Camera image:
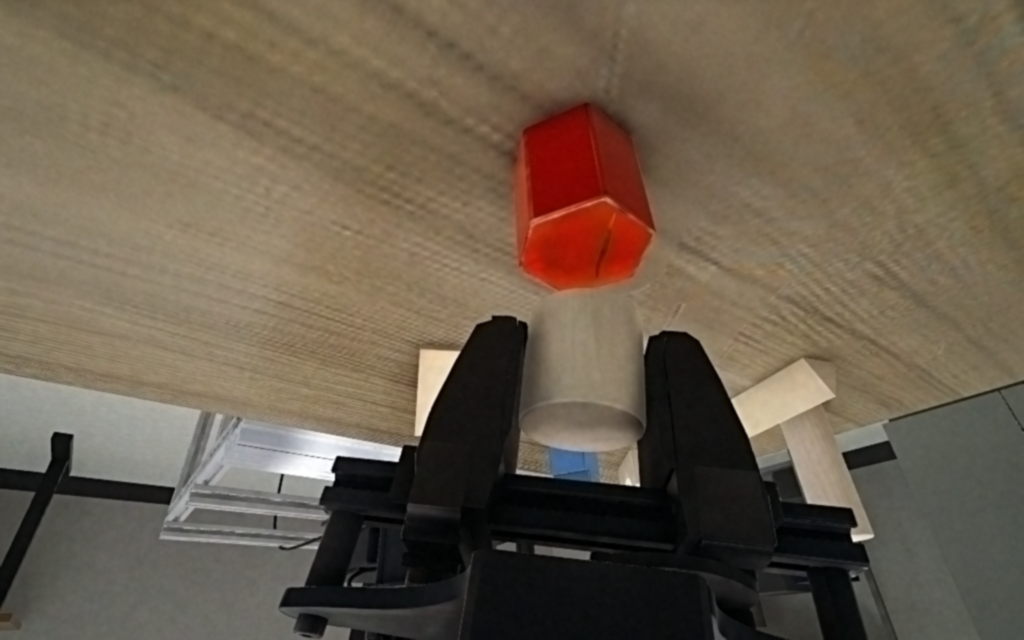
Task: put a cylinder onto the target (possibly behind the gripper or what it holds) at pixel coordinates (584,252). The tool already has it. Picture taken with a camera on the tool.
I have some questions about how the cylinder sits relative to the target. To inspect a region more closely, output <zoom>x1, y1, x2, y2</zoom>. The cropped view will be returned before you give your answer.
<zoom>340, 140, 780, 580</zoom>
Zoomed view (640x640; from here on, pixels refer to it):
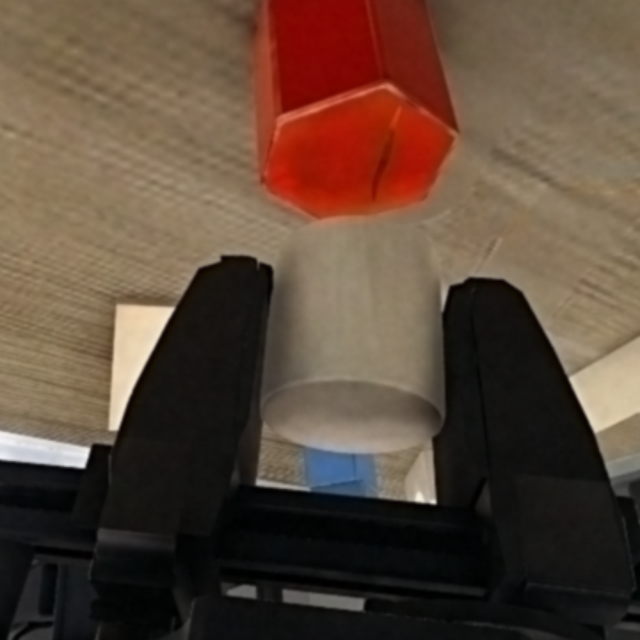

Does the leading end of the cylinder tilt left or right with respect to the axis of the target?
right

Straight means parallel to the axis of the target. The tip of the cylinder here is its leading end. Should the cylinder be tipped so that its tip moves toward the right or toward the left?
Its tip should move toward the left.

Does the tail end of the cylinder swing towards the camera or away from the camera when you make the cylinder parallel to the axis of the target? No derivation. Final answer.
away

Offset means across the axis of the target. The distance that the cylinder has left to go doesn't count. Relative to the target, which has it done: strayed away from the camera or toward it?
toward
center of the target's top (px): [355, 164]
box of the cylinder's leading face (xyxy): [275, 214, 439, 306]
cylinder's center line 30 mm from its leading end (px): [349, 420]
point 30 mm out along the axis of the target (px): [374, 292]
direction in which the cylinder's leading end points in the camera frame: [0.12, -0.82, 0.56]
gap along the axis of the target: 25 mm
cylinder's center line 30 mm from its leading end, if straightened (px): [377, 423]
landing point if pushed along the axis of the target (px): [342, 159]
